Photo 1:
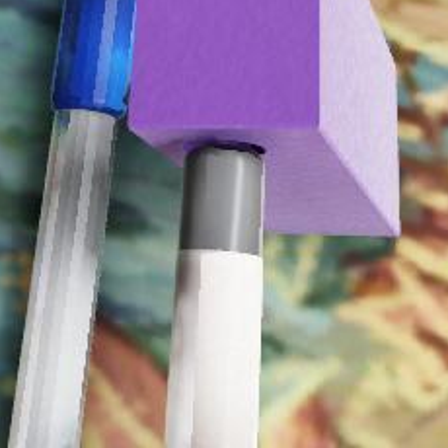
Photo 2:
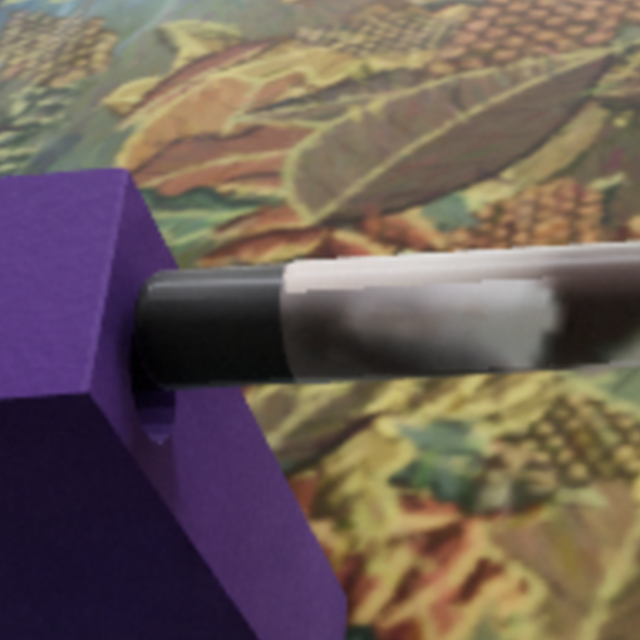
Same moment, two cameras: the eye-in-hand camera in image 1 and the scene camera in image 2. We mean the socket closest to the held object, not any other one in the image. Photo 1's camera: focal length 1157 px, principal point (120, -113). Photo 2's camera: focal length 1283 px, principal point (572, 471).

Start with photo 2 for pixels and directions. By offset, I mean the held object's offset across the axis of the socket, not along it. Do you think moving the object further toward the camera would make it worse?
Yes
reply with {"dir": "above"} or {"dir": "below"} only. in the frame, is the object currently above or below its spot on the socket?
{"dir": "above"}
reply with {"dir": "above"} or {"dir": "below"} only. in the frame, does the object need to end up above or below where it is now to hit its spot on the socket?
{"dir": "below"}
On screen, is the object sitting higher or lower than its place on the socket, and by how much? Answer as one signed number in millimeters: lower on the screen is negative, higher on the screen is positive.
+4.8 mm
